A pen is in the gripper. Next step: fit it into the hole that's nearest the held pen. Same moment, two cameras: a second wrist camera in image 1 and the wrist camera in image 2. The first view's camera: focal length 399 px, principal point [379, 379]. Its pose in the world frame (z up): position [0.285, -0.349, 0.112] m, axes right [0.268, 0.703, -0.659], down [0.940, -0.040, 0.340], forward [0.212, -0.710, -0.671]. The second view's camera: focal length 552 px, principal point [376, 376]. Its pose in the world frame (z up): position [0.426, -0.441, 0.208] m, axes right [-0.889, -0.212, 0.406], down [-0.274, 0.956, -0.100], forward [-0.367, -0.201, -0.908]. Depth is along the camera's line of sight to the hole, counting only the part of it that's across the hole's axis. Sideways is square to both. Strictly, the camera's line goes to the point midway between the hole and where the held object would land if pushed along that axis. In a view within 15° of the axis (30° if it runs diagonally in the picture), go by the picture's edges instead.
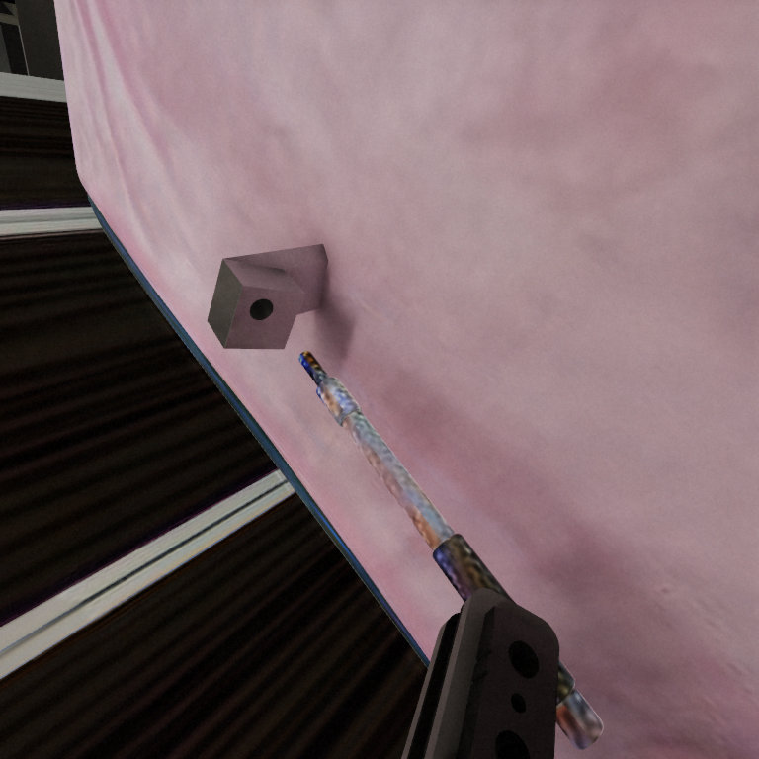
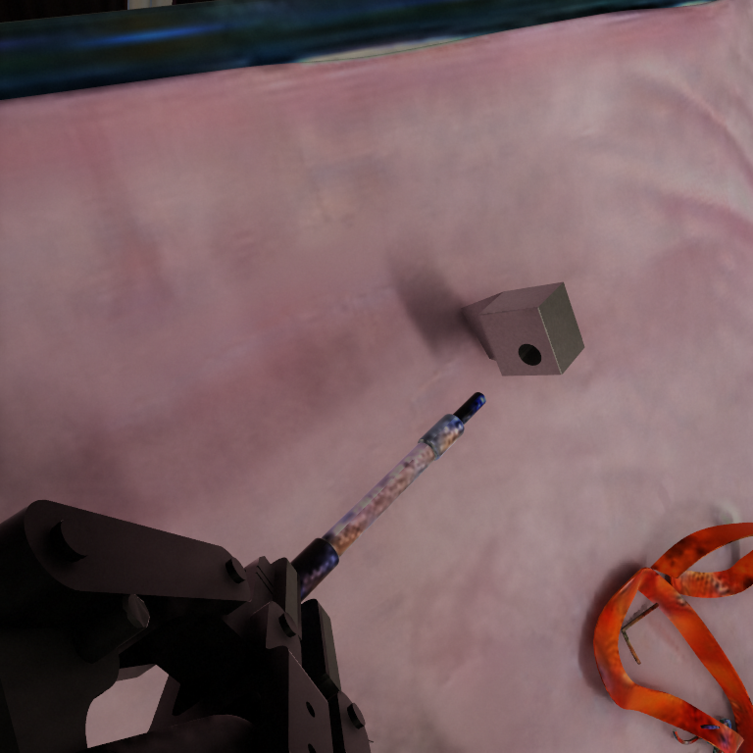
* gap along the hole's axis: 34.3 mm
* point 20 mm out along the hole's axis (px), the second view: [506, 379]
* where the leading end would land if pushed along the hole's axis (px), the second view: [521, 354]
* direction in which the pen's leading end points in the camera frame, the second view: [0.64, -0.51, 0.57]
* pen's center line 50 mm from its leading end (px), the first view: [370, 443]
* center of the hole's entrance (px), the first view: [261, 309]
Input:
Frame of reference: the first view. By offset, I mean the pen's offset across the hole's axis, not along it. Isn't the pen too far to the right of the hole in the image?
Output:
Yes
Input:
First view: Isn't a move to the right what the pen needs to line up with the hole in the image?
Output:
No
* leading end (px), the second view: [480, 397]
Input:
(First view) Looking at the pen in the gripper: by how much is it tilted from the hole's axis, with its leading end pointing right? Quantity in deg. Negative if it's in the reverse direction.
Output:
1
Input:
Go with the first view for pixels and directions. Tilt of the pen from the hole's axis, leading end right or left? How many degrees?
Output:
right, 1°
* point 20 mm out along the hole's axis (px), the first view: [280, 334]
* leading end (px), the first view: [304, 355]
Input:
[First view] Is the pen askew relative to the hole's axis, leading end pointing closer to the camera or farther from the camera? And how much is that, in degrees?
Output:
closer, 1°
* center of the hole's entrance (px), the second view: [529, 354]
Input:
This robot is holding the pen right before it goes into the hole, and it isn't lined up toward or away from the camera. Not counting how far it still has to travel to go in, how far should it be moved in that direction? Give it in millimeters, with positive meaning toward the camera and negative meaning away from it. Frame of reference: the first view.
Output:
+3.3 mm
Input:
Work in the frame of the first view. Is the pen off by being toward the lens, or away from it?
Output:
Away from the lens, 3.3 mm.
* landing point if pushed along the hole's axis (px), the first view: [269, 311]
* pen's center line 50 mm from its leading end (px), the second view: [406, 471]
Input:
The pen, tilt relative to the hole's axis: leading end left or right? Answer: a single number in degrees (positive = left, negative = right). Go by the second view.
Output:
-1
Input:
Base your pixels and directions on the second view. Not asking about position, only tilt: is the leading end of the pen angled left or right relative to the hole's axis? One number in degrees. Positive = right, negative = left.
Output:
1
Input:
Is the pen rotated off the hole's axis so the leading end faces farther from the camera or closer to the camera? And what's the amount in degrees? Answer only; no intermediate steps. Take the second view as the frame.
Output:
farther, 1°
